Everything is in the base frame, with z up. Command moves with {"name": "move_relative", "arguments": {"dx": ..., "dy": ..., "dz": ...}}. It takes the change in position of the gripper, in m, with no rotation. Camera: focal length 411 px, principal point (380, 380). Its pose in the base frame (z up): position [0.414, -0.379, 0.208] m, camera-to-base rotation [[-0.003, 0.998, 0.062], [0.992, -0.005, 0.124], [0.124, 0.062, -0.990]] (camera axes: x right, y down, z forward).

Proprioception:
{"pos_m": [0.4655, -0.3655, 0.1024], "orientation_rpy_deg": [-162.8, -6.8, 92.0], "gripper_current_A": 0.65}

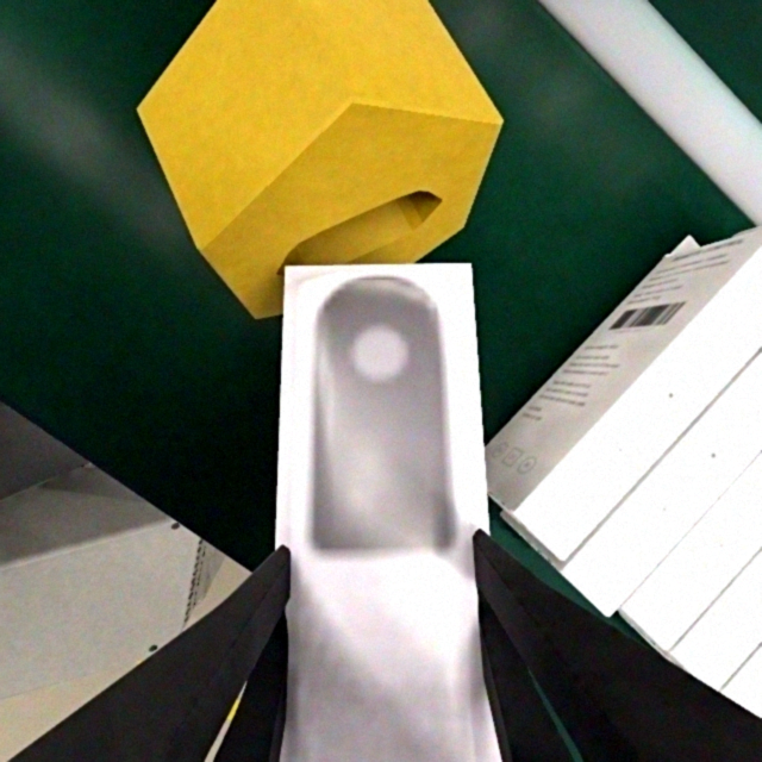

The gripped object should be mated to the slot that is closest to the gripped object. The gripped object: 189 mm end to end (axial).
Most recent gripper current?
0.65 A

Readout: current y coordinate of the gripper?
-0.3655

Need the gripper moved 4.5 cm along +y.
{"name": "move_relative", "arguments": {"dx": 0.0000, "dy": 0.0450, "dz": 0.0000}}

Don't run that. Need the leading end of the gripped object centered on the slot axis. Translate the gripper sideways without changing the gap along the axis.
{"name": "move_relative", "arguments": {"dx": 0.0010, "dy": 0.0007, "dz": -0.0041}}
